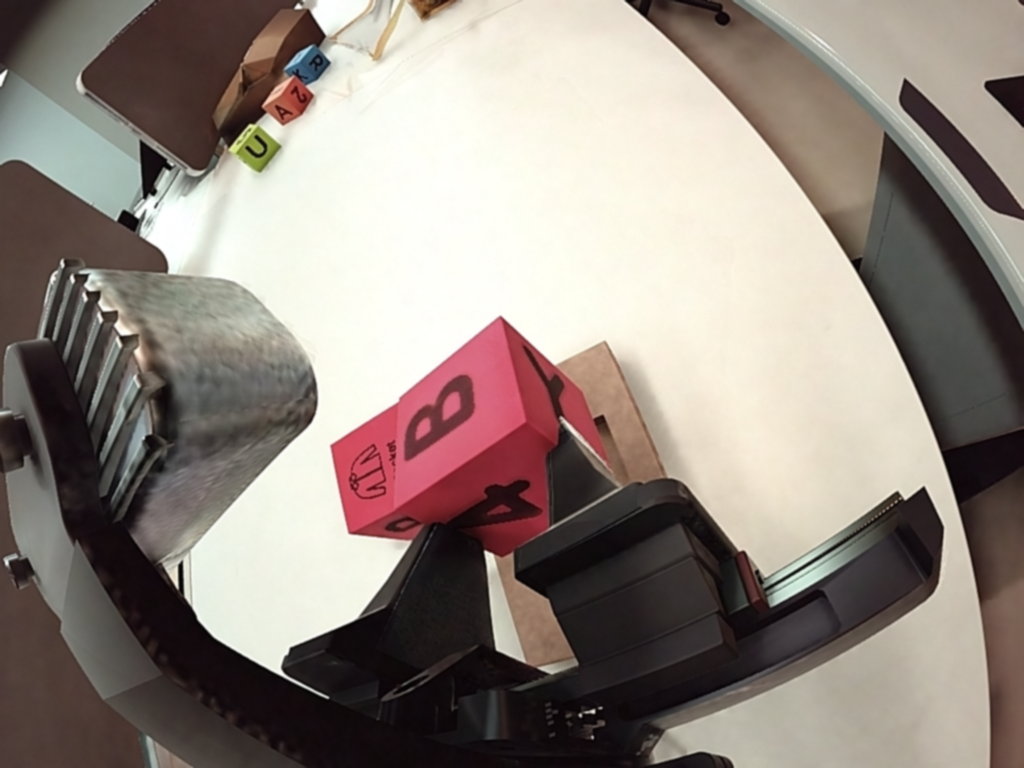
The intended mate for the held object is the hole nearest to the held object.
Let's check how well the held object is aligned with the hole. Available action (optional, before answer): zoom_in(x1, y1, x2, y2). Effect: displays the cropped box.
zoom_in(370, 350, 700, 680)
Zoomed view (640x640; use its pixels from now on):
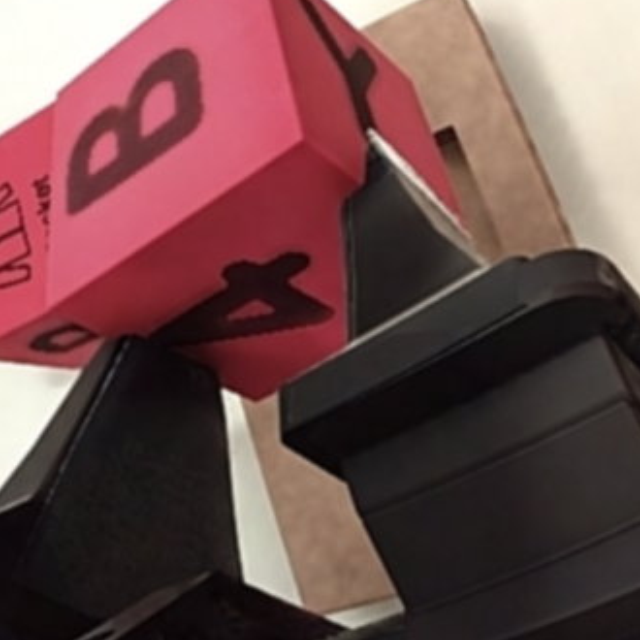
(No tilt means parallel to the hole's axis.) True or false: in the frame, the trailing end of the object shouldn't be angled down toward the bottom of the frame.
False
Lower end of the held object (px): (338, 238)
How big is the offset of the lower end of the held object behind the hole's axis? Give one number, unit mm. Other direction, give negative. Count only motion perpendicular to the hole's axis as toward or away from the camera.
-0.3
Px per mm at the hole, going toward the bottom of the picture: 4.4
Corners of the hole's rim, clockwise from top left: (246, 217), (453, 123), (541, 347), (312, 433)
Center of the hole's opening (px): (384, 280)
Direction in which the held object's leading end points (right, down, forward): [0.64, 0.52, 0.57]
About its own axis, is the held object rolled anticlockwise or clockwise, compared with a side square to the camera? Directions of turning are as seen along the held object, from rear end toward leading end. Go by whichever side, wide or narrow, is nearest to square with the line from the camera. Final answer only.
Clockwise
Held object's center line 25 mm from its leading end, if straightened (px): (286, 214)
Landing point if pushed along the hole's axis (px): (393, 262)
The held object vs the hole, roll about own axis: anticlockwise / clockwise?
Anticlockwise
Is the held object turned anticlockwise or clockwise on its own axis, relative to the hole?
Anticlockwise
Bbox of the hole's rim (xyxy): [246, 123, 541, 433]
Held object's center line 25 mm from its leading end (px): (254, 180)
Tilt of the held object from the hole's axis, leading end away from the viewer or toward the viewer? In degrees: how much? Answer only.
Toward, 22°
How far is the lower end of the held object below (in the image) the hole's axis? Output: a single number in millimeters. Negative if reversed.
-4.5
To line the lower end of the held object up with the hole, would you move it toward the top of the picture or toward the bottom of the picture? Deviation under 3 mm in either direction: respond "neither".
Down
